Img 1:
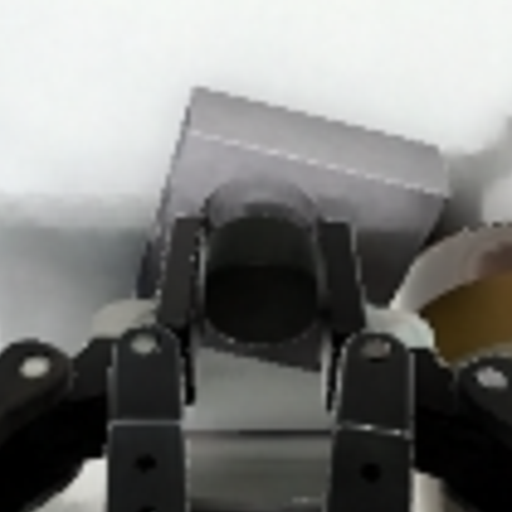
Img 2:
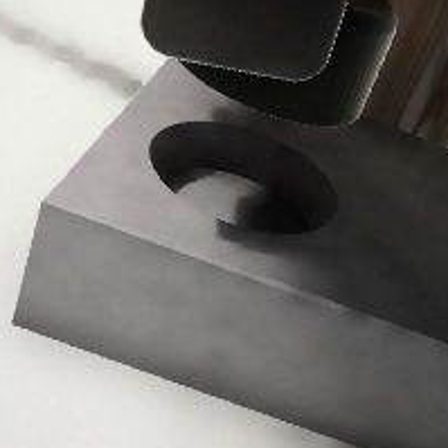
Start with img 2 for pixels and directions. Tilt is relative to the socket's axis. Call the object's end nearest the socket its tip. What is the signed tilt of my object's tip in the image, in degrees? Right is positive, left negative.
-2°
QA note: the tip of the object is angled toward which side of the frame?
Left
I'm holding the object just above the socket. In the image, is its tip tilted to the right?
No
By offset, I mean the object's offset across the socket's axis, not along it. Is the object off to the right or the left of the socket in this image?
The left
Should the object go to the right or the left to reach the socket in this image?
The right
